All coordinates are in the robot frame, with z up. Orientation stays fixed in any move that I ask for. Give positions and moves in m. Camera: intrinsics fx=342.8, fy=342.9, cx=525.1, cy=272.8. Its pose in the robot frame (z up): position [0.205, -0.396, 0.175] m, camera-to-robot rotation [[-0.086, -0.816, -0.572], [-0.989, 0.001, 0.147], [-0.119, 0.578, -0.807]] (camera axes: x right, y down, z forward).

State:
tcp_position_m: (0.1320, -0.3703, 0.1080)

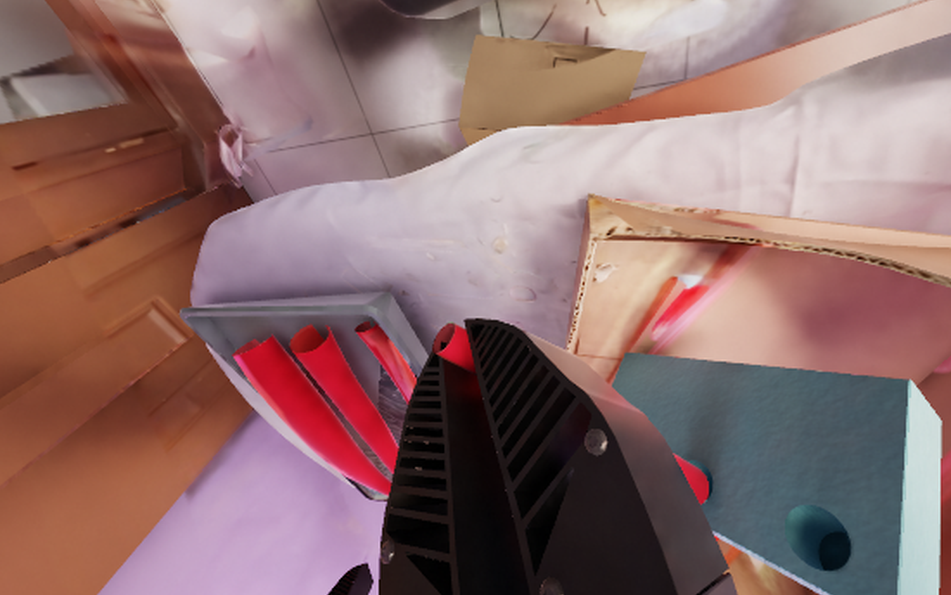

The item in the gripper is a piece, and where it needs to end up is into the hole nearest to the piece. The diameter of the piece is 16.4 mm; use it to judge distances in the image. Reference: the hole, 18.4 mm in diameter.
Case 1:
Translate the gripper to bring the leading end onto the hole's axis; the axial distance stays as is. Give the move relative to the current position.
(-0.0001, 0.0001, -0.0029)
